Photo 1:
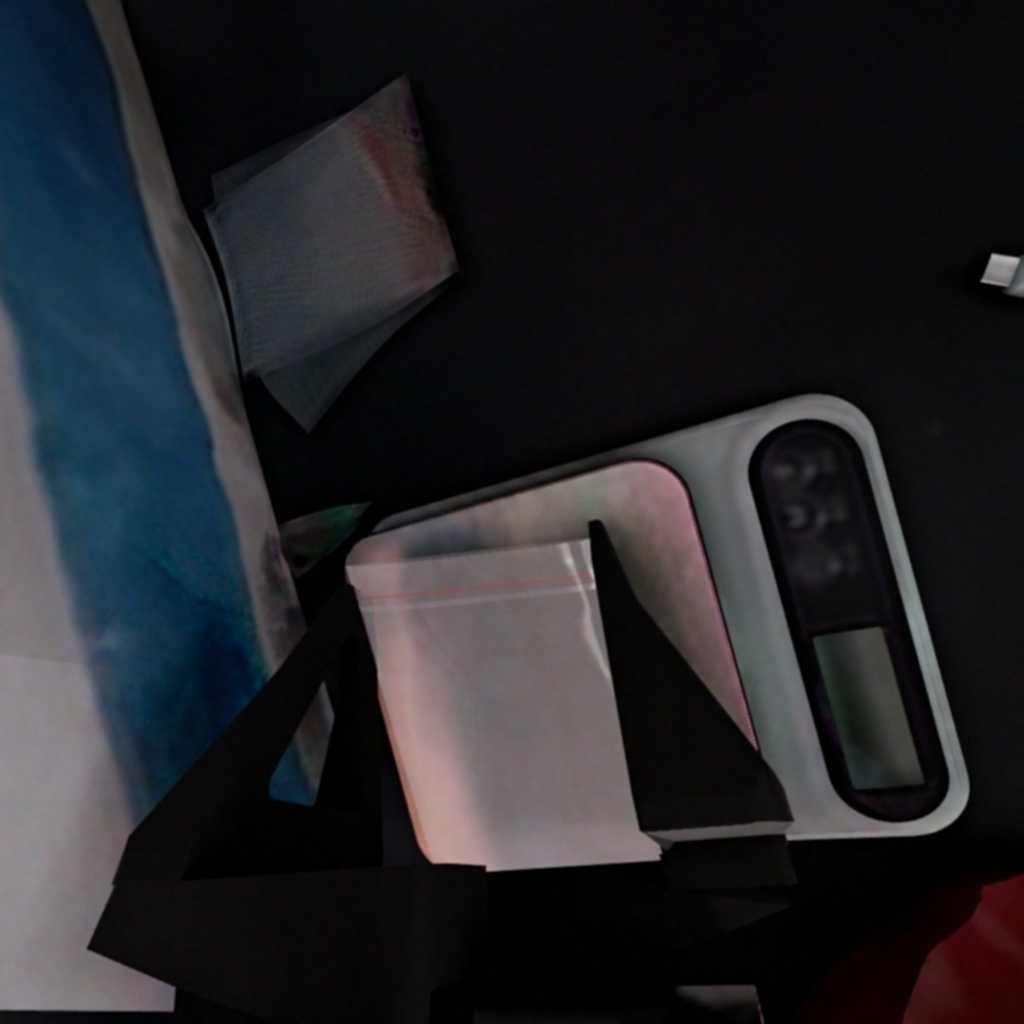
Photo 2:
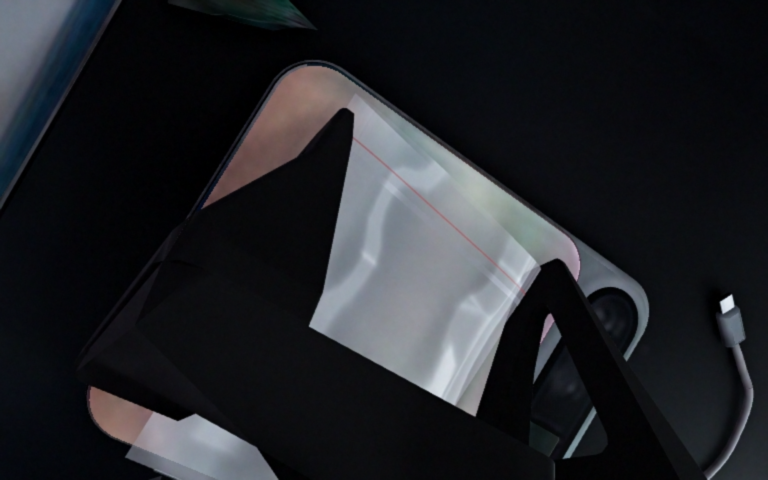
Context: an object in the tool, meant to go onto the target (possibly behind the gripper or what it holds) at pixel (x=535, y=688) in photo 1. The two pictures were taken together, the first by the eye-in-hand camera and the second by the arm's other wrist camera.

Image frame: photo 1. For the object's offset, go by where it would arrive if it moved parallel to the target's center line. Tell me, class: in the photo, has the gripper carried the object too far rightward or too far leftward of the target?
It has carried it too far leftward.

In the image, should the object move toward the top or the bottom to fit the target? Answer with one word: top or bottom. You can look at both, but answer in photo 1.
top

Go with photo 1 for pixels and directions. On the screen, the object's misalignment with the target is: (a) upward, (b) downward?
(b) downward

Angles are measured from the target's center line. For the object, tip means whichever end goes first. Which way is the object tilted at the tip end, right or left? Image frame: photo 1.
Left

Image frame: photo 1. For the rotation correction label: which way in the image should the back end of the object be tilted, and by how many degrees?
Left, 4.4°

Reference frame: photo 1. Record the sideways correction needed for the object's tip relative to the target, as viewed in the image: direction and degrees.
Right, 4.4°
